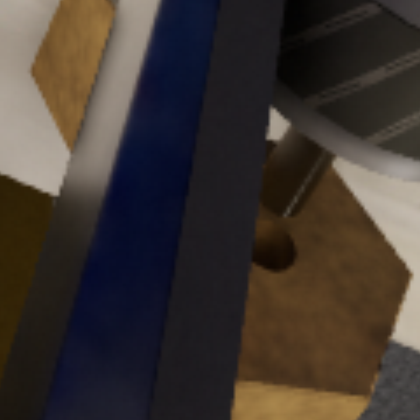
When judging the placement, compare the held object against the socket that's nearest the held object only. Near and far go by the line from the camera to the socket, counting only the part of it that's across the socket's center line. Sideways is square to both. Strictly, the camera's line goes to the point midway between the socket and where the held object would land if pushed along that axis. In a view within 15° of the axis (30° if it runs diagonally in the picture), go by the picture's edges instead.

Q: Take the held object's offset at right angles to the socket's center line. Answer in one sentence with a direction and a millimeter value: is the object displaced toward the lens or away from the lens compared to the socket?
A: It is displaced 6 mm away from the lens.
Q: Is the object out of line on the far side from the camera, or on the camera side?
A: On the far side from the camera, 6 mm.
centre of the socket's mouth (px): [268, 244]
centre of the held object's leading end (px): [277, 197]
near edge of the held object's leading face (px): [266, 213]
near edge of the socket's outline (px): [256, 264]
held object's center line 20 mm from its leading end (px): [336, 103]
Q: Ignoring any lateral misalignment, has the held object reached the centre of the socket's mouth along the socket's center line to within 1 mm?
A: no
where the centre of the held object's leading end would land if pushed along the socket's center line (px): [269, 209]
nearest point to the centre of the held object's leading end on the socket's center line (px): [276, 231]
